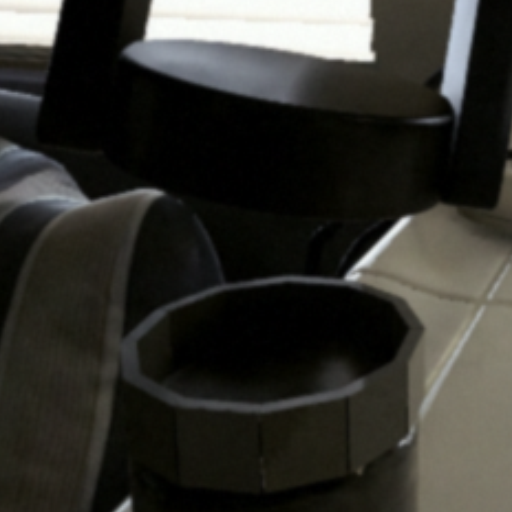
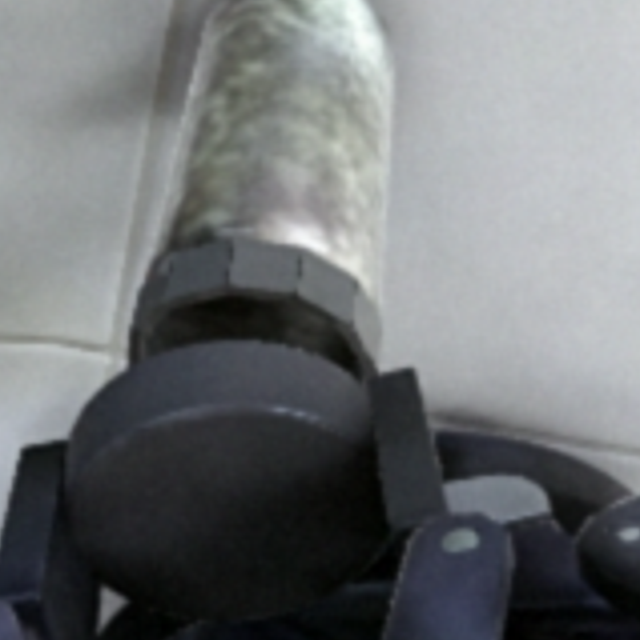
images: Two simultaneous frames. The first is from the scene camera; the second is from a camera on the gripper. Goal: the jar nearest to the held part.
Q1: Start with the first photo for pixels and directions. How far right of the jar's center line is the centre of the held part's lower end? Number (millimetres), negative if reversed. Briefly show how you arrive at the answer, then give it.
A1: Leading end at [278, 167], jar at [275, 333]
Gap along the axis ≈ 21.3 mm
Pushed straight on, it lands at [284, 310]
Its miss has a component of 9.3 px right
Scale that way ≈ 7.52 px/mm
Offset = 9.3 / 7.52 = 1.2 mm
Final answer: 1.2
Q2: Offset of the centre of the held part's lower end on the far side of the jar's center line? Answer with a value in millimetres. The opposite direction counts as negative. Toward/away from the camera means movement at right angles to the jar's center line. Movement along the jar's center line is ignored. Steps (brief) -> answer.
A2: The first photo: leading end at [278, 167], jar at [275, 333]
The second photo: leading end at [227, 457], jar at [249, 375]
Let g be the gap along the axis, d the offset away from the first photo's camera, and s the offset to the right in the first photo
s ≈ 1.2 mm
In the first photo it looks 22.0 mm out along the axis: 0.89 g + 0.45 d = 22.0
In the second photo it looks 12.0 mm out along the axis: 0.77 g - 0.6 d - 0.24 s = 12.0
Solving: g = 21.3 mm, d = 6.8 mm
Final answer: 6.8
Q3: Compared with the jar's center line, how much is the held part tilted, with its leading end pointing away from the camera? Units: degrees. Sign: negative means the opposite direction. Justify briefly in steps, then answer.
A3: If it were straight, the held part would be seen about 72° from end-on
It's seen about 76° from end-on
Its back end leans 76 - 72 = 4° away from the camera, so its leading end points toward the camera
Final answer: -4
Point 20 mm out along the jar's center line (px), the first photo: [270, 193]
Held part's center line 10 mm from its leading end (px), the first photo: [291, 96]
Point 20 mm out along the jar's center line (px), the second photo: [234, 478]
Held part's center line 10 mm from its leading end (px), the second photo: [232, 509]
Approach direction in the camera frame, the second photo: [0.13, -0.61, 0.79]
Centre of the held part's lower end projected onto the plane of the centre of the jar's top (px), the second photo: [245, 346]
